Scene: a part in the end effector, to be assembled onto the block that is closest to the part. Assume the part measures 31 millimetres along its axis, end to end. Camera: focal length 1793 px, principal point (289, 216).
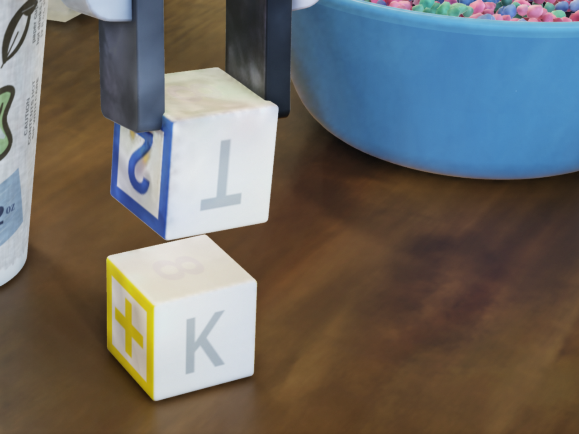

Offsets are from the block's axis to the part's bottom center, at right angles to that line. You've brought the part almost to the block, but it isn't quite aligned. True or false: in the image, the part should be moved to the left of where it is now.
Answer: True

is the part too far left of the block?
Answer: no

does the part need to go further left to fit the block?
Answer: yes

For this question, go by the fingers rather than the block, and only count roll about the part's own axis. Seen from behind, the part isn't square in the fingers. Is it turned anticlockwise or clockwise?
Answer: anticlockwise

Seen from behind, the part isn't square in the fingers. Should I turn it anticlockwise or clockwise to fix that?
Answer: clockwise

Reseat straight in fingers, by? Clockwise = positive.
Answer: +3°

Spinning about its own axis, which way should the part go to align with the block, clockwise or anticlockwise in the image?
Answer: It should go clockwise.

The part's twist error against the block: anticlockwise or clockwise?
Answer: The twist error is anticlockwise.

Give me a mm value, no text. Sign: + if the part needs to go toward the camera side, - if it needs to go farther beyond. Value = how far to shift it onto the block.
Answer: -2.1

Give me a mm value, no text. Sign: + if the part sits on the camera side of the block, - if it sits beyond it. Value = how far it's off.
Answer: 2.1

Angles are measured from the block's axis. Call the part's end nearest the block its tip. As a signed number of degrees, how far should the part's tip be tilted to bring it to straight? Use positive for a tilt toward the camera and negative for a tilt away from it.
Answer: -3°

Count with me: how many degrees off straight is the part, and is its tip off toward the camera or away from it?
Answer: 3 degrees, toward the camera.

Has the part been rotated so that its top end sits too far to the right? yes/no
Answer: yes

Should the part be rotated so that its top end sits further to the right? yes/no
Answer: no

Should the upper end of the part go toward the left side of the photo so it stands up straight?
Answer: Yes
